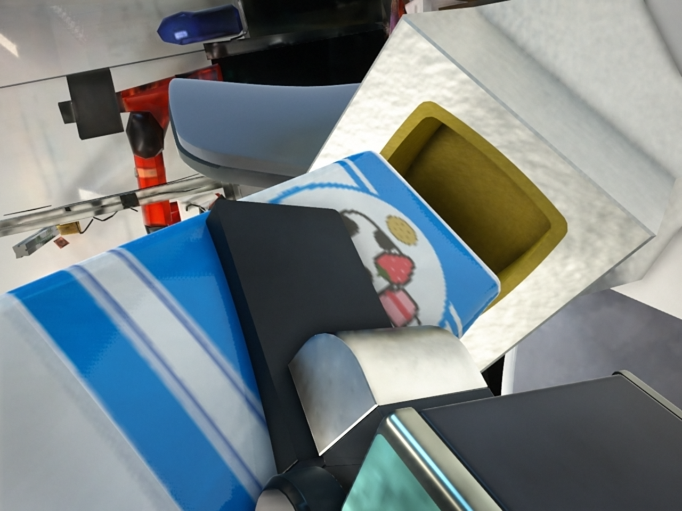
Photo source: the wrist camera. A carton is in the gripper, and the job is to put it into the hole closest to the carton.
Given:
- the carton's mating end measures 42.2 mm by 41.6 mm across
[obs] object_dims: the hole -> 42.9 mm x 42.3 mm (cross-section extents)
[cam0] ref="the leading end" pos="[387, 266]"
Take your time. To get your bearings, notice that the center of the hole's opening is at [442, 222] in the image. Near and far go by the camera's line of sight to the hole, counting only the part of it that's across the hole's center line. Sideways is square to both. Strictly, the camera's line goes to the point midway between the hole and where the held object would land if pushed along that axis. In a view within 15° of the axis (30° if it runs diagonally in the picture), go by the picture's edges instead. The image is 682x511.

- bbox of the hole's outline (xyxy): [344, 103, 565, 326]
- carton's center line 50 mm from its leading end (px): [230, 382]
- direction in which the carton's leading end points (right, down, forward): [0.55, -0.35, 0.76]
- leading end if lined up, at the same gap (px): [392, 262]
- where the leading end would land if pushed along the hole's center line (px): [437, 225]
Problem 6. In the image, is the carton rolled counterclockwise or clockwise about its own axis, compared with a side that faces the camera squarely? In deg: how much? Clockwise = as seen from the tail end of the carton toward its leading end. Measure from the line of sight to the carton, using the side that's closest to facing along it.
counterclockwise, 8°
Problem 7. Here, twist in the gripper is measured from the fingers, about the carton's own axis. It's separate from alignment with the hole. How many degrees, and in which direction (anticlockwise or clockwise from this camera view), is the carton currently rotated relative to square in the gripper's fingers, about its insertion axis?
2°, clockwise
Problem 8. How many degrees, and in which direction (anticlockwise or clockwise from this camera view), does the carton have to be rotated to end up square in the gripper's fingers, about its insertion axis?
2°, anticlockwise
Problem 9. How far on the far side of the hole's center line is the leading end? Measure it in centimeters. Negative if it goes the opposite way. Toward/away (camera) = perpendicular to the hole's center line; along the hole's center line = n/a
0.2
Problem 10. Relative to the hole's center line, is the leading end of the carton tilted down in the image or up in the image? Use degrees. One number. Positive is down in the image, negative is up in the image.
1
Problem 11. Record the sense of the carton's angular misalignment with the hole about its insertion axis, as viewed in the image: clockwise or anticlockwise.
clockwise
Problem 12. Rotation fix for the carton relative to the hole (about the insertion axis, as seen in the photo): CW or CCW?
CCW
